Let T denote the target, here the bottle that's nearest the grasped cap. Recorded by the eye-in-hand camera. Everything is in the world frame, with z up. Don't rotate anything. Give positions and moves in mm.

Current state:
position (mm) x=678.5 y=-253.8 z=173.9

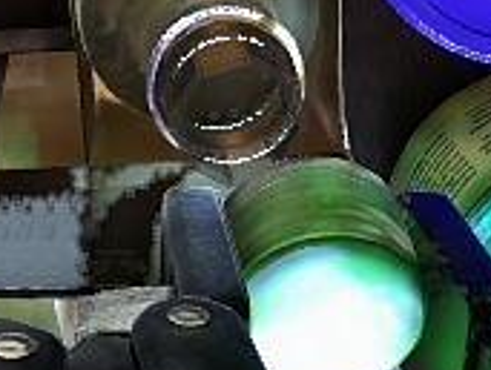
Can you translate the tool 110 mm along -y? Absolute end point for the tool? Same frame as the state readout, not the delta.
x=678.5 y=-363.8 z=173.9
